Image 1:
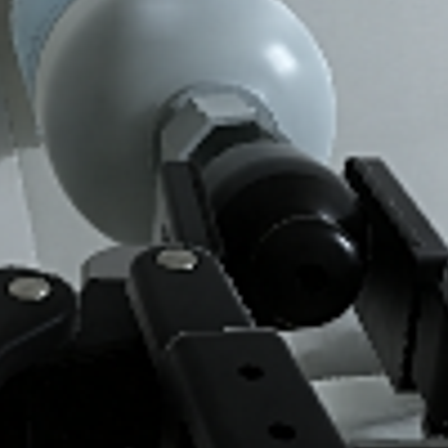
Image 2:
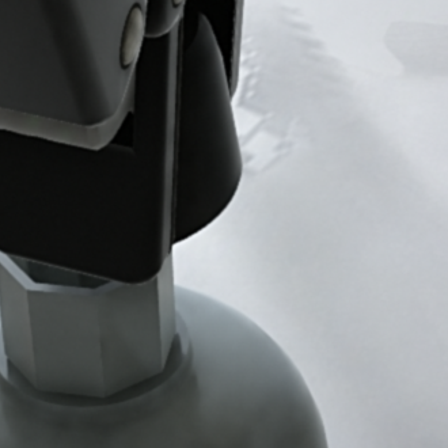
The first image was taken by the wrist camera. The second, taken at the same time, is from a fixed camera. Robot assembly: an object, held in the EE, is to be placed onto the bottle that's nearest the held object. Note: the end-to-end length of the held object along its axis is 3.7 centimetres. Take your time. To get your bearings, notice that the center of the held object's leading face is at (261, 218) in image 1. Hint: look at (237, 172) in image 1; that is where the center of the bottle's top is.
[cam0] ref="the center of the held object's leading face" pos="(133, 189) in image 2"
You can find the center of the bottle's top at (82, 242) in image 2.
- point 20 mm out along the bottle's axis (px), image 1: (270, 209)
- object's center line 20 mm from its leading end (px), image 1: (285, 247)
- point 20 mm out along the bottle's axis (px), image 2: (70, 105)
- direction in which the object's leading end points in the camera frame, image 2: [0.22, 0.77, 0.60]
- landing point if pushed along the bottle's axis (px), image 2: (136, 237)
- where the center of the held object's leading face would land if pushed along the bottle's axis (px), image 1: (249, 204)
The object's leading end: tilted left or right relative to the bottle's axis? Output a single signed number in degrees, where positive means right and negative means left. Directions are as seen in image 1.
6
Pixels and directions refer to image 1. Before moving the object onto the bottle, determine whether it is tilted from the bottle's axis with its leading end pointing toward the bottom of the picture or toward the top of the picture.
down
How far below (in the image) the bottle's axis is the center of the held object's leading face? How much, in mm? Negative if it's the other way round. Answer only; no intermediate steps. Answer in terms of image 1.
6.2
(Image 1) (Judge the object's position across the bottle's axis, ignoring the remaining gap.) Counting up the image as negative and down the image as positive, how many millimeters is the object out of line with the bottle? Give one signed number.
+6.2 mm
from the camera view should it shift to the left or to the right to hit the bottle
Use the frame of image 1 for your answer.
to the left
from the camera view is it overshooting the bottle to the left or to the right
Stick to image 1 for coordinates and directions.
to the right
